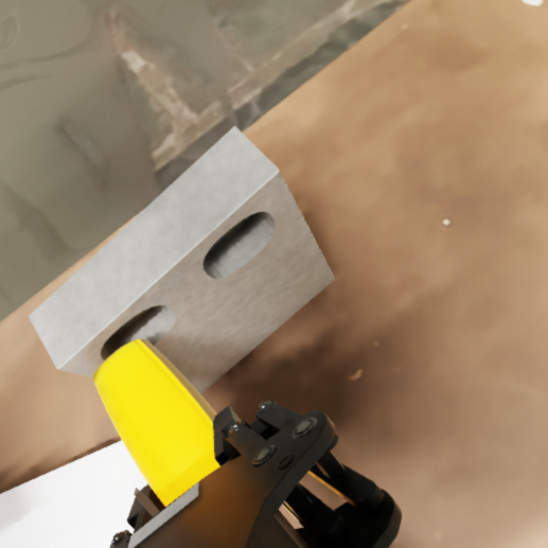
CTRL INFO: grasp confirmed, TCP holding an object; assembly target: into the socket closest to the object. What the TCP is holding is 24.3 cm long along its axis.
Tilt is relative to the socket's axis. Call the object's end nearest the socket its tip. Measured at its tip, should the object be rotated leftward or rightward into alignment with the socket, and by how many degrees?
Rightward, 3°

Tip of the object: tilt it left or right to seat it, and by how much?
Right by 3°

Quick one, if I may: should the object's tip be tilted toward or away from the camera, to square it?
Away

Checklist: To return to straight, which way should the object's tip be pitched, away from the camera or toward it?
The tip should be pitched 4° away from the camera.

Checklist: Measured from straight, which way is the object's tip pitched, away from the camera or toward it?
The tip is pitched 4° toward the camera.

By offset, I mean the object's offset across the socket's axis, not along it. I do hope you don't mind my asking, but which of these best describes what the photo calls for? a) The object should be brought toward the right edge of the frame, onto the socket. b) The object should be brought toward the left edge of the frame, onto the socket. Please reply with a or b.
a

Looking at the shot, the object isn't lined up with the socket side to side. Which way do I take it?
Right
